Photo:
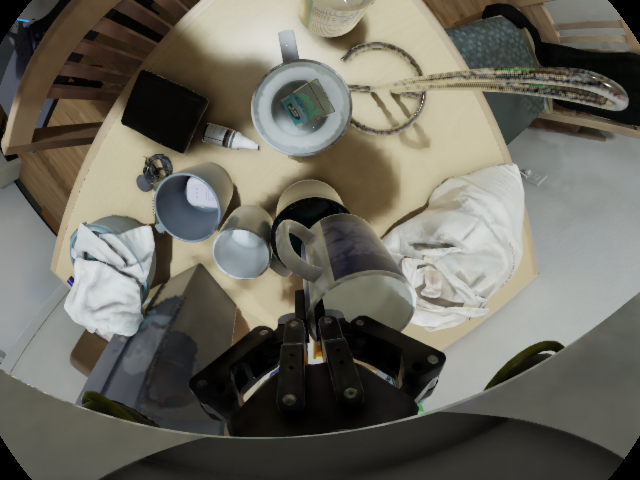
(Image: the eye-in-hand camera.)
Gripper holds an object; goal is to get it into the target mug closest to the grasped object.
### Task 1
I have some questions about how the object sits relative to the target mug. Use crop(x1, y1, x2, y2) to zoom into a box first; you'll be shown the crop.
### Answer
crop(210, 140, 480, 410)
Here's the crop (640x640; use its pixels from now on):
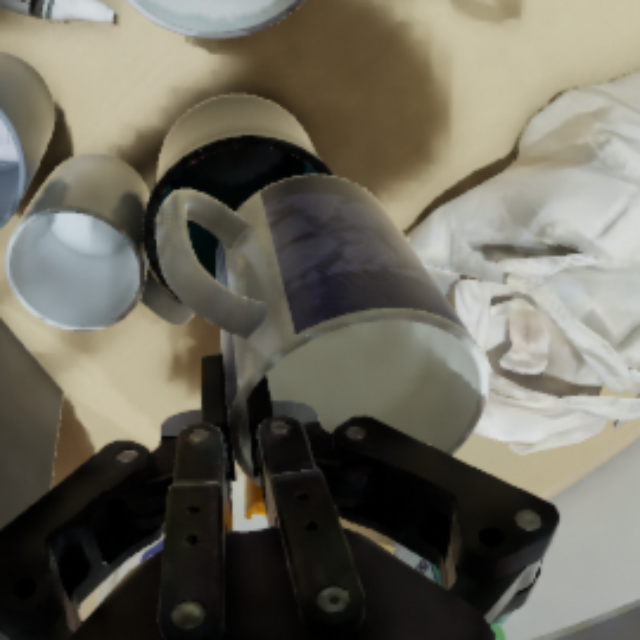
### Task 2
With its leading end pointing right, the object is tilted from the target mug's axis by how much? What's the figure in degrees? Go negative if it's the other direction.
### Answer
-1
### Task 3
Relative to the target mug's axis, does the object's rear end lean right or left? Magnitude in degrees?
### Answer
Right, 1°
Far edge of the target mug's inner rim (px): x=266, y=312
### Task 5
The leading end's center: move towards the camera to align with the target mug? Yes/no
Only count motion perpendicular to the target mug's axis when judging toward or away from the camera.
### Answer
No
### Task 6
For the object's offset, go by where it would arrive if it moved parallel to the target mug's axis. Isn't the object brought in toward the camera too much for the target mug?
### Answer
Yes
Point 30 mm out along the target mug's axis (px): x=252, y=268
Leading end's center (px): x=307, y=259
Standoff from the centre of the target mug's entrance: 53.2 mm
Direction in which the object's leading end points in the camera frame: [-0.11, -0.47, 0.88]
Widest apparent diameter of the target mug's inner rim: 191 px
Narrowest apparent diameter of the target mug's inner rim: 166 px
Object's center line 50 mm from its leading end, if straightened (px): x=330, y=334
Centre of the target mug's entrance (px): x=247, y=236
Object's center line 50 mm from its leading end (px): x=333, y=333
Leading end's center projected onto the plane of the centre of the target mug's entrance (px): x=290, y=203
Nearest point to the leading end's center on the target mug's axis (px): x=257, y=297
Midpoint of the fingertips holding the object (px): x=234, y=377
